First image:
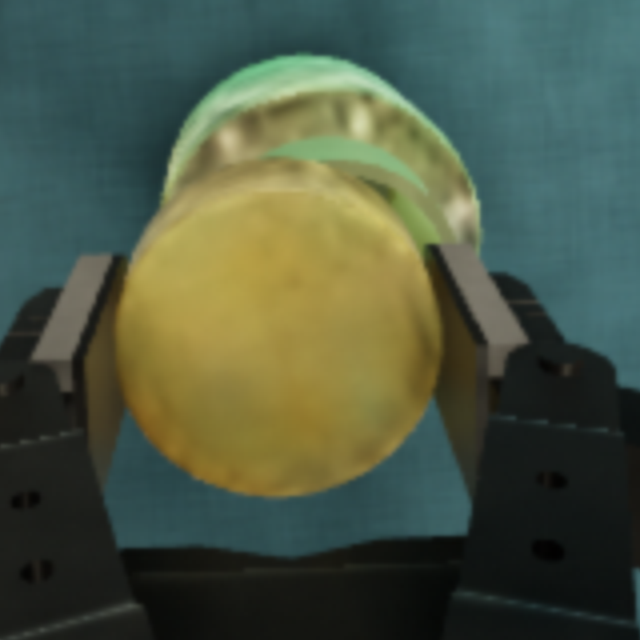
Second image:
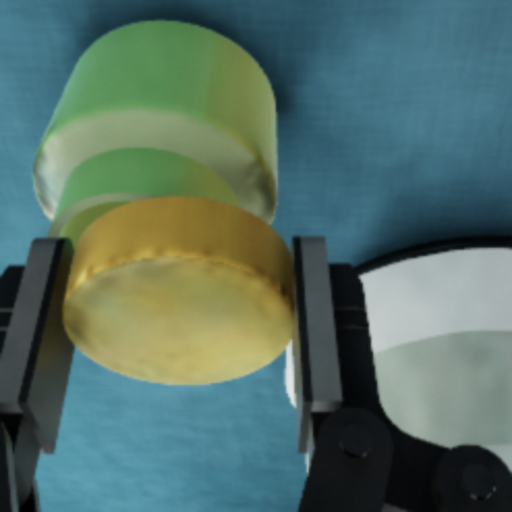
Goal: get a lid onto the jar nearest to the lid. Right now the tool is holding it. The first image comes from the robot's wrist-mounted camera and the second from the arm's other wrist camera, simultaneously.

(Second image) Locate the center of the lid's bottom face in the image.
[184, 269]
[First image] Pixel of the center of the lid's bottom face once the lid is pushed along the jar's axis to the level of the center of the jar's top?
[274, 293]
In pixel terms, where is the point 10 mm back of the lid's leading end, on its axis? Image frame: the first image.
[277, 332]
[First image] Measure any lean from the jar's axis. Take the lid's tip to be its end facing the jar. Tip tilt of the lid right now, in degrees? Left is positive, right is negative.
-4°
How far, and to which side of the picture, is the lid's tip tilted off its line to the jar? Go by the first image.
4° to the right
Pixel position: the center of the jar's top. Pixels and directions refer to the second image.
[142, 257]
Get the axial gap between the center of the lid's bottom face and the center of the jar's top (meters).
0.003
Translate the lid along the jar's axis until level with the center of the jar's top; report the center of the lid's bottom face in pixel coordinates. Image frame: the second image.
[185, 258]
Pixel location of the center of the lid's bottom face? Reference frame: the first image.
[276, 301]
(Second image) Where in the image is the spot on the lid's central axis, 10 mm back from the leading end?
[181, 308]
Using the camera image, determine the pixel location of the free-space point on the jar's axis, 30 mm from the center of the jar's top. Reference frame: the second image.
[117, 383]
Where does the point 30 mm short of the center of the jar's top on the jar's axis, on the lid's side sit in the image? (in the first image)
[365, 385]
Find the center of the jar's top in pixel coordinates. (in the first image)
[334, 287]
